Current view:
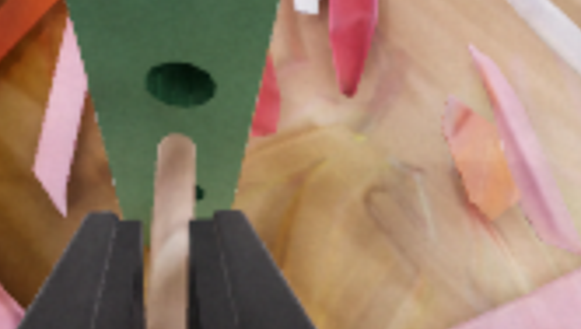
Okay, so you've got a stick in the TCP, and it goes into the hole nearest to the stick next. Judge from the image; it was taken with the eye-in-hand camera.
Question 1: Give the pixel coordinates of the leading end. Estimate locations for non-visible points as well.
[176, 147]
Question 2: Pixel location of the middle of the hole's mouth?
[179, 86]
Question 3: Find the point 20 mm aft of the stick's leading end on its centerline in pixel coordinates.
[172, 226]
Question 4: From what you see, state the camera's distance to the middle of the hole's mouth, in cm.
10.6 cm
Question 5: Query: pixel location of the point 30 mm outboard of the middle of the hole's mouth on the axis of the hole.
[156, 245]
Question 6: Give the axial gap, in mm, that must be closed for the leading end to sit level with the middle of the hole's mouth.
8 mm
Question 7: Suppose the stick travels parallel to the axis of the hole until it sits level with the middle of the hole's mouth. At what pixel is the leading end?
[182, 107]
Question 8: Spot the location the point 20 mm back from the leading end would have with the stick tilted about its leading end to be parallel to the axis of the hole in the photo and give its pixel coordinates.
[162, 249]
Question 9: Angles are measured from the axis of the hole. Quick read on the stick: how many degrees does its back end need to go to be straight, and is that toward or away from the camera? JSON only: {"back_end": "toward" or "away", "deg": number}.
{"back_end": "away", "deg": 23}
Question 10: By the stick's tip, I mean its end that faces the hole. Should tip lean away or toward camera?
toward
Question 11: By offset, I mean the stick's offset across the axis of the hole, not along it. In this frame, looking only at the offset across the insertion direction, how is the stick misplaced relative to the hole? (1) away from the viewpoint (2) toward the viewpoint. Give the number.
1
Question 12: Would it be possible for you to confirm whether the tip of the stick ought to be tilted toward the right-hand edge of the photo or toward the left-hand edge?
It ought to be tilted toward the right-hand edge.
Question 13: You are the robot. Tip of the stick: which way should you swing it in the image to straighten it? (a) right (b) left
a
